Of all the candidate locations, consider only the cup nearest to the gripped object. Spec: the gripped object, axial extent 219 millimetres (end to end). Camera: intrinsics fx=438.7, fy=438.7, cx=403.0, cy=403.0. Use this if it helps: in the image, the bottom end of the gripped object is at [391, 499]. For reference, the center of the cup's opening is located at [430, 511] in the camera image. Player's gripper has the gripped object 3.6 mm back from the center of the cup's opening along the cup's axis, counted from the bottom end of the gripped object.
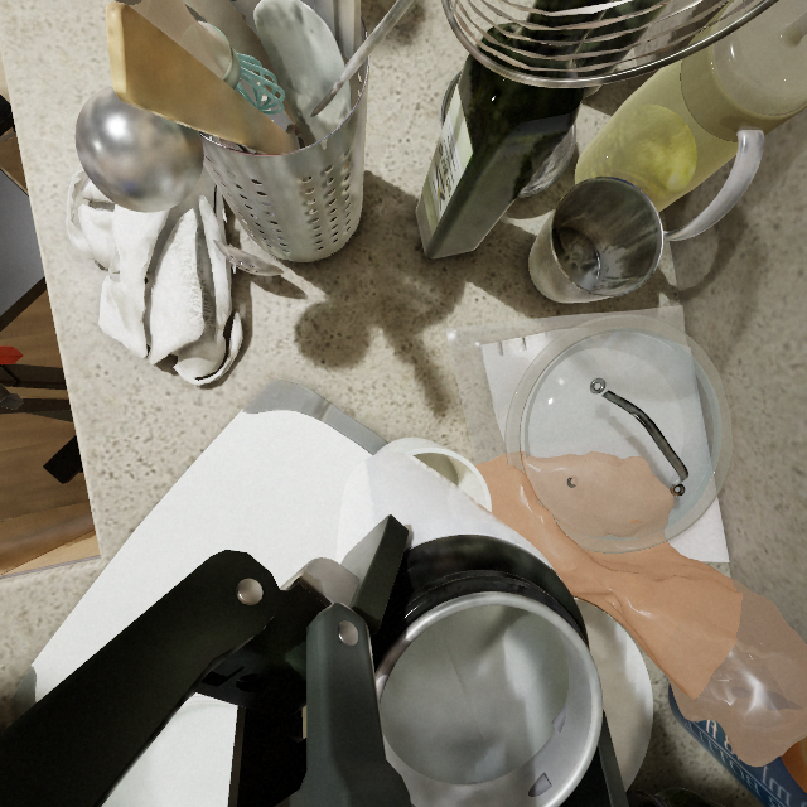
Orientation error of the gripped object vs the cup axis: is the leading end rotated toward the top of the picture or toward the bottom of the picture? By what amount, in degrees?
0°
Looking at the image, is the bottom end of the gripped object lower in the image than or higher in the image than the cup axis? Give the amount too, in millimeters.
Higher, 9.8 mm
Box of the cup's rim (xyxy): [371, 453, 486, 569]
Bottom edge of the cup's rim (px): [430, 570]
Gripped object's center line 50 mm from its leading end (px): [399, 518]
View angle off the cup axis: 17°
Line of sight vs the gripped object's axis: 14°
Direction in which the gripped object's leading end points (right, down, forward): [-0.13, 0.00, 0.99]
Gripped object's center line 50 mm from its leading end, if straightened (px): [398, 517]
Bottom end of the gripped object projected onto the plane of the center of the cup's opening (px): [391, 498]
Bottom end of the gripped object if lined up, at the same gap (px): [431, 512]
